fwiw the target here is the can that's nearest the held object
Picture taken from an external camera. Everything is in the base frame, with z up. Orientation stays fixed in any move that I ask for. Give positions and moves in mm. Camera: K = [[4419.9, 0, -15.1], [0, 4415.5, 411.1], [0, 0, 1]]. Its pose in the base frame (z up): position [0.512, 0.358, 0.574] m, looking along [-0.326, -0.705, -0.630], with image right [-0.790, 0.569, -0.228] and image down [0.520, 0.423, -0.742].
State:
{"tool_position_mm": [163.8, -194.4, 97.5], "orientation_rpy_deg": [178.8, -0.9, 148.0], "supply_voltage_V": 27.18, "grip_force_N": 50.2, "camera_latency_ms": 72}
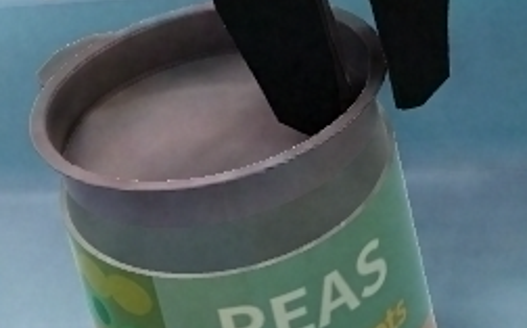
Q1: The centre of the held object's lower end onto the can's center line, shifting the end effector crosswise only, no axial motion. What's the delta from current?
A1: [-0.5, -0.8, 0.0]
